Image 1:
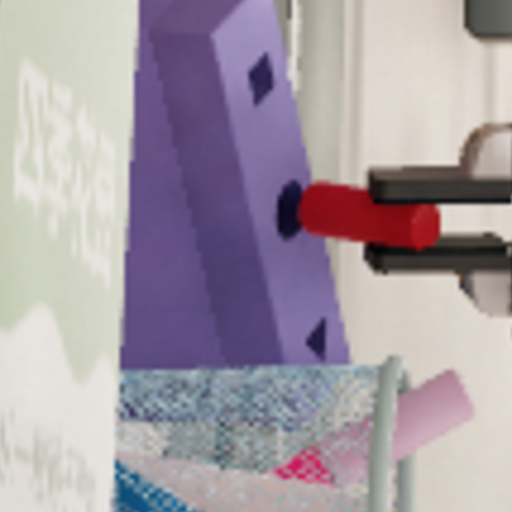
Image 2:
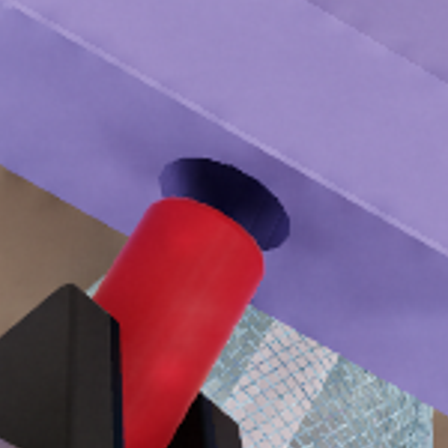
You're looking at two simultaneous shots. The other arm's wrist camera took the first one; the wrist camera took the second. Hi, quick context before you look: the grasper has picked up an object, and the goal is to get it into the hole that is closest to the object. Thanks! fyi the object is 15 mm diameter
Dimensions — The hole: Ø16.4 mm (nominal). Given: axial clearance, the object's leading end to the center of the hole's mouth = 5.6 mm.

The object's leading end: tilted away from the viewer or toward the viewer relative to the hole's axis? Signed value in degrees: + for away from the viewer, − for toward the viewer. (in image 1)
6
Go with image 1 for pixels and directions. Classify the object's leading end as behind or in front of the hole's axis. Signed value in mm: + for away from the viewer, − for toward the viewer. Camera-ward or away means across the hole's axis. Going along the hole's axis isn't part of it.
2
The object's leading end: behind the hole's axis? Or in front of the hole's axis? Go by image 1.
Behind
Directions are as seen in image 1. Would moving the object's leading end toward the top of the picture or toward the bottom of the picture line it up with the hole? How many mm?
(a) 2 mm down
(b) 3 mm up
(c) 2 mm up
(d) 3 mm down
a
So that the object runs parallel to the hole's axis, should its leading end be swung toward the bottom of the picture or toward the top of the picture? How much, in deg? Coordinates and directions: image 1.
1 deg down
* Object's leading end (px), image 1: (311, 207)
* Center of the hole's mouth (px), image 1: (290, 210)
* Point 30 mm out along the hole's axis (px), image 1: (384, 222)
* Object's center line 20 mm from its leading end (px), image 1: (370, 216)
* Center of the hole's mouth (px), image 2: (223, 206)
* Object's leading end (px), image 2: (210, 234)
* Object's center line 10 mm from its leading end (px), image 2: (167, 305)
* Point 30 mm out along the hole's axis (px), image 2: (111, 422)
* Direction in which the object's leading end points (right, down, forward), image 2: [0.47, -0.81, 0.35]
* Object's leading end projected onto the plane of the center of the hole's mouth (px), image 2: (229, 196)
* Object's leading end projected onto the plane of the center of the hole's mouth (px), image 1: (294, 205)
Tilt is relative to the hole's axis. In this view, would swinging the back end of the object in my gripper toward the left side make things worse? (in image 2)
Yes
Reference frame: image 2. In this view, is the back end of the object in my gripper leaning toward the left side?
Yes
